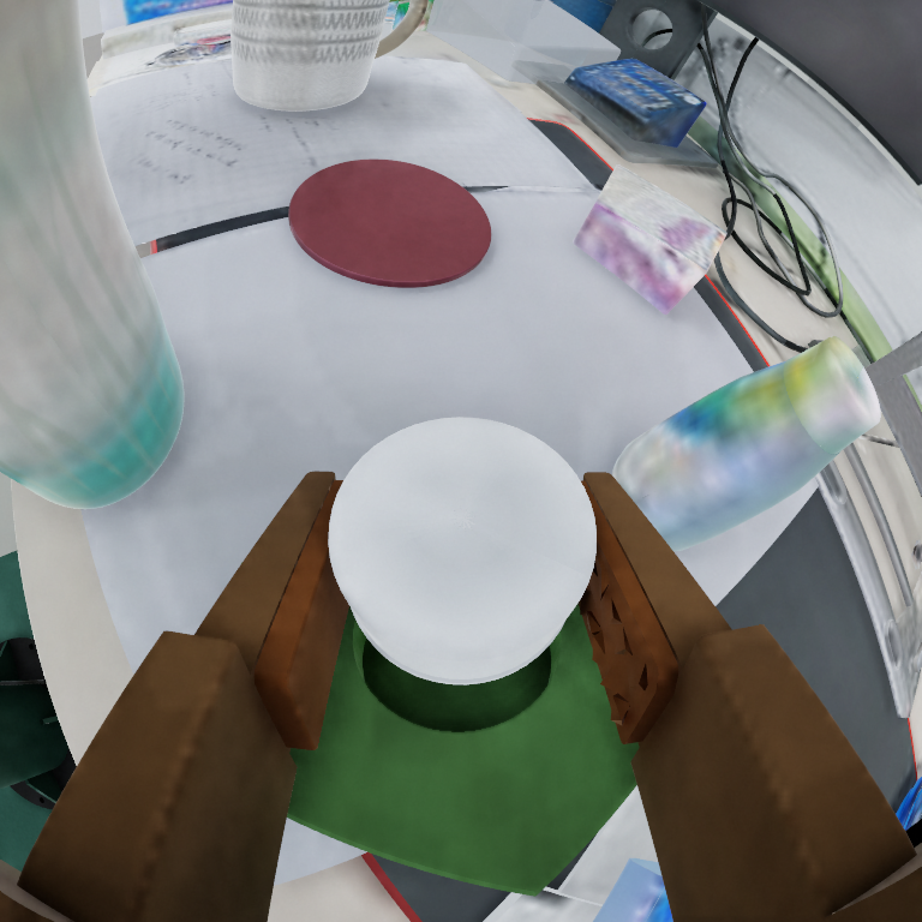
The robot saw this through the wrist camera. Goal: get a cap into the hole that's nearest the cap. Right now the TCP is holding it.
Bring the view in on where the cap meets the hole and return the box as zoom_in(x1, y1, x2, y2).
zoom_in(250, 340, 750, 840)
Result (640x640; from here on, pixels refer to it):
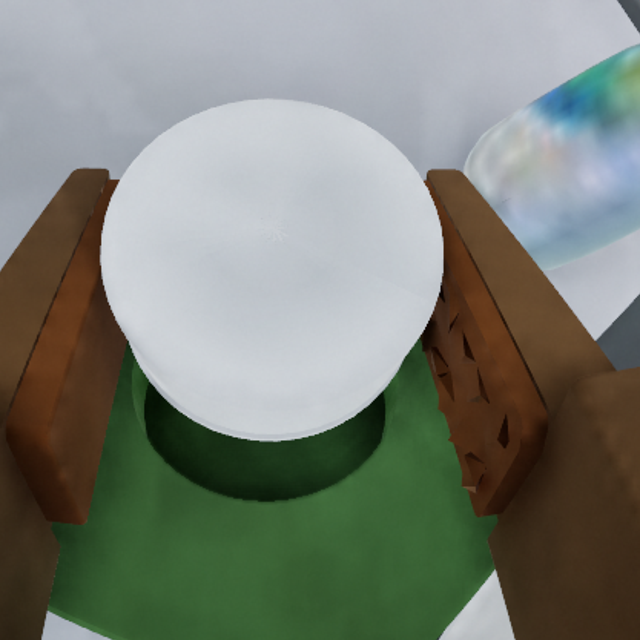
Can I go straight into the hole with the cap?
No. Swing the cap's rear end 14° away from the camera, pivoting on its leading end. Then guide it straight in.
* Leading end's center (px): [269, 298]
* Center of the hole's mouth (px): [265, 373]
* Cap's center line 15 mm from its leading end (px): [273, 234]
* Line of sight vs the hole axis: 27°
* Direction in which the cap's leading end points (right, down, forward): [-0.02, 0.57, 0.82]
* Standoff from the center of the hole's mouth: 16.3 mm
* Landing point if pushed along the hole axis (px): [268, 369]
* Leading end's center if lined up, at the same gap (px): [265, 302]
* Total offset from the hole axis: 0.7 mm
